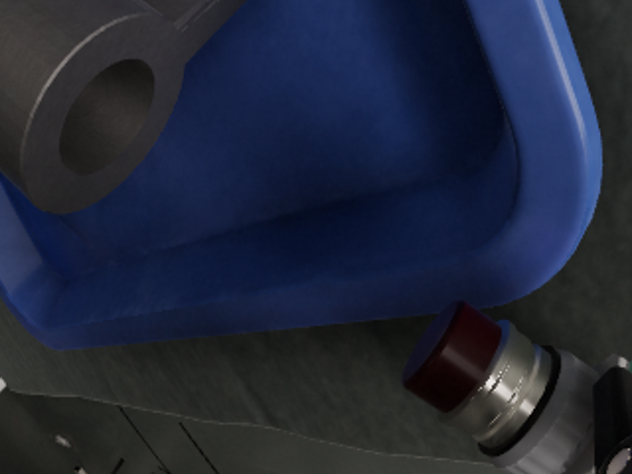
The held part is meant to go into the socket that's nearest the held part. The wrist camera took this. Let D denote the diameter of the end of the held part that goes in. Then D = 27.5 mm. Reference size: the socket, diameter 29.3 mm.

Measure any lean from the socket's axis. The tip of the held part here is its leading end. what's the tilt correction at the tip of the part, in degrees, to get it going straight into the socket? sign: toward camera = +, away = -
-11°

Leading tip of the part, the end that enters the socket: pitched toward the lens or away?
Toward the lens

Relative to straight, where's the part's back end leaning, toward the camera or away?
It's leaning away from the camera.

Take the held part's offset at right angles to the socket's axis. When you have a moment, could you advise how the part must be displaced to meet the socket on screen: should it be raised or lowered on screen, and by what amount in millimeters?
Lowered, 2 mm

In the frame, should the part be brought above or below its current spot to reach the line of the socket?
Below

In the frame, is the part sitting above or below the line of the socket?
Above
